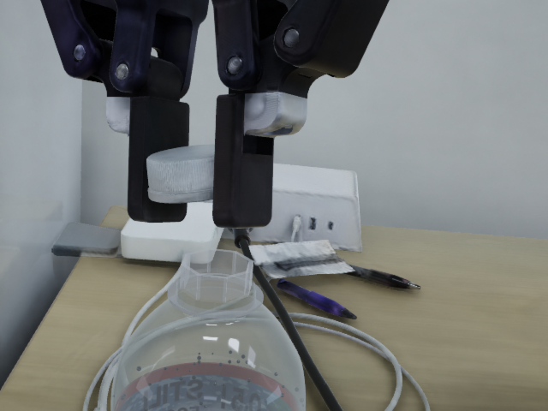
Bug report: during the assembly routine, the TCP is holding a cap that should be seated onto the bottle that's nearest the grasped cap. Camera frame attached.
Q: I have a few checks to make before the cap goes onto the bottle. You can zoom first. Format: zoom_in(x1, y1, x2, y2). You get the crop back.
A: zoom_in(70, 90, 300, 320)
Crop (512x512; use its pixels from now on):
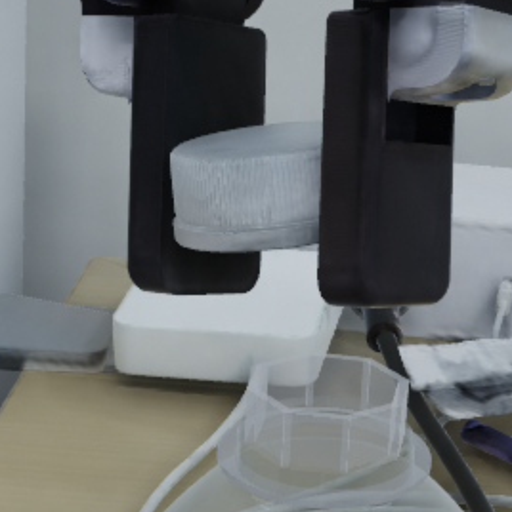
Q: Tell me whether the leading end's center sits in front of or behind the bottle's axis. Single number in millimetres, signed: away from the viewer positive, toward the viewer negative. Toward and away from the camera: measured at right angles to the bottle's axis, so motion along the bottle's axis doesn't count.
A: -4
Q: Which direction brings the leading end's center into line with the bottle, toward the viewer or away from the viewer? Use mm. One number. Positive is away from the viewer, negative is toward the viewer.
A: 4
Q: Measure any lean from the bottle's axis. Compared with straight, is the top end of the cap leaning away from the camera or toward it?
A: Away
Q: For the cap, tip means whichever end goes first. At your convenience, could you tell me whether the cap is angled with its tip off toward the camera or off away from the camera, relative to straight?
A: Toward
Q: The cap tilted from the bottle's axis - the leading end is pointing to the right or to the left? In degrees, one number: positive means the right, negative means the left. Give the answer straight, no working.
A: 10
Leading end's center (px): [282, 227]
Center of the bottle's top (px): [328, 384]
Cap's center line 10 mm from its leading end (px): [273, 153]
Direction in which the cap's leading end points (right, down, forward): [0.10, 0.97, 0.23]
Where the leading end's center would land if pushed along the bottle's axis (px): [274, 394]
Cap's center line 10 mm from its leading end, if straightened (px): [286, 155]
